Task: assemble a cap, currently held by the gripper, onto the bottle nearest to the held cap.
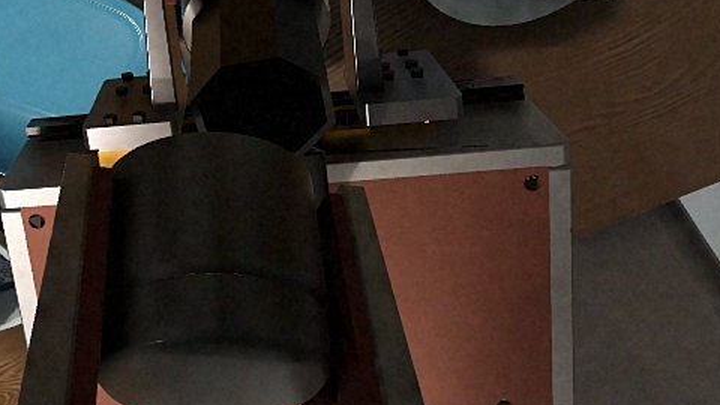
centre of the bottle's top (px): (263, 113)
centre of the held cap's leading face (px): (207, 191)
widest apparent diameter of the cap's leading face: 207 px
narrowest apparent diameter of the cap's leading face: 109 px
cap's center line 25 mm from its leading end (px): (212, 369)
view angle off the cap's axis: 60 deg
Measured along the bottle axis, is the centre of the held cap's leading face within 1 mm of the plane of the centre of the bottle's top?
no
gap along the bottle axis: 19.5 mm
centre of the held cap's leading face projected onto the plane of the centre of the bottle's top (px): (207, 102)
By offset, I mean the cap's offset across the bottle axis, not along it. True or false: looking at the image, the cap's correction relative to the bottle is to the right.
True
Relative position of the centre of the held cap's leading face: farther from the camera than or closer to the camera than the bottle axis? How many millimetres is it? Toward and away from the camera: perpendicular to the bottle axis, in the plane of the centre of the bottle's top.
closer, 3.1 mm
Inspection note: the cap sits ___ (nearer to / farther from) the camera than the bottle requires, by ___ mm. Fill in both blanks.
Nearer to, 3.1 mm
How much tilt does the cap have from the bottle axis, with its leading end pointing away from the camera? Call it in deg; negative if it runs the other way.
-10
